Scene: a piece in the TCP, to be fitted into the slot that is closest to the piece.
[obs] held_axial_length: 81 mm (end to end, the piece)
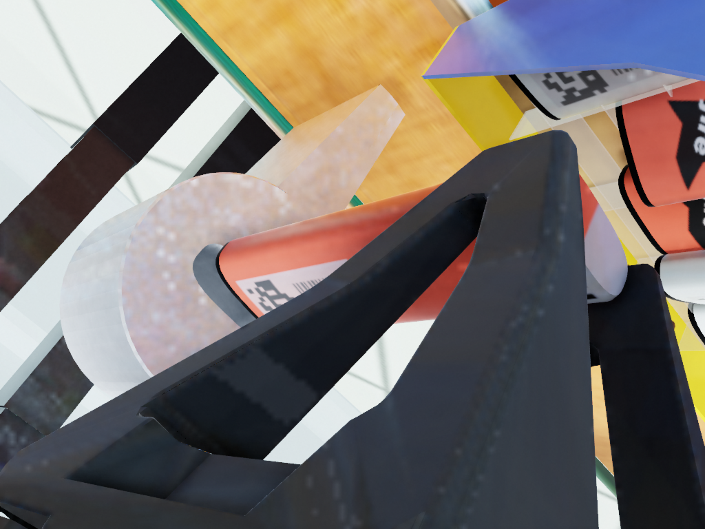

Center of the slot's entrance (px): [240, 292]
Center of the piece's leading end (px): [257, 288]
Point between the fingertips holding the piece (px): [574, 213]
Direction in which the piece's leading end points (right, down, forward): [-0.67, 0.13, 0.73]
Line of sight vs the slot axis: 27°
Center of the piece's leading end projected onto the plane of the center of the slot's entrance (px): [242, 291]
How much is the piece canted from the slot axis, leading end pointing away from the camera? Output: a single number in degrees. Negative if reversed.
-8
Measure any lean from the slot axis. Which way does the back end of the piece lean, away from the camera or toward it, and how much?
Away from the camera, 8 degrees.
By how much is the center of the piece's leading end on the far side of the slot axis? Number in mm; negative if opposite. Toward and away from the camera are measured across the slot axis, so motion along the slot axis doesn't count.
1
